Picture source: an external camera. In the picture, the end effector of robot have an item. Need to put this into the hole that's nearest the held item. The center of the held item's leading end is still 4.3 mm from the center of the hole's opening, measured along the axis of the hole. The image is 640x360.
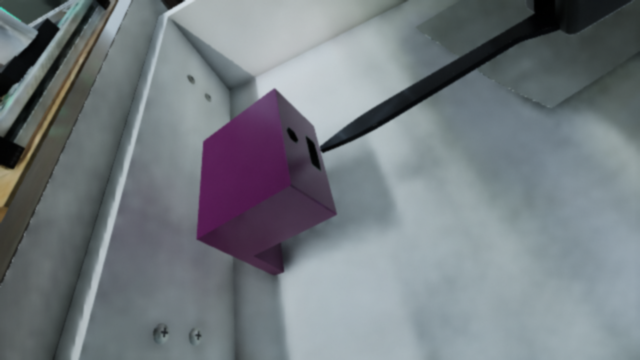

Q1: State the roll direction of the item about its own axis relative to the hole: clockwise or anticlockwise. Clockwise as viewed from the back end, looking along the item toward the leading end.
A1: Clockwise
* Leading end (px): (321,149)
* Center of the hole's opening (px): (313,153)
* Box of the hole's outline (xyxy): [305, 136, 320, 169]
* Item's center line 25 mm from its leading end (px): (365,123)
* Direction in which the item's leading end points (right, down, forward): [-0.81, 0.45, 0.38]
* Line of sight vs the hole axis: 71°
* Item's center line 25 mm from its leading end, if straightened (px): (365,123)
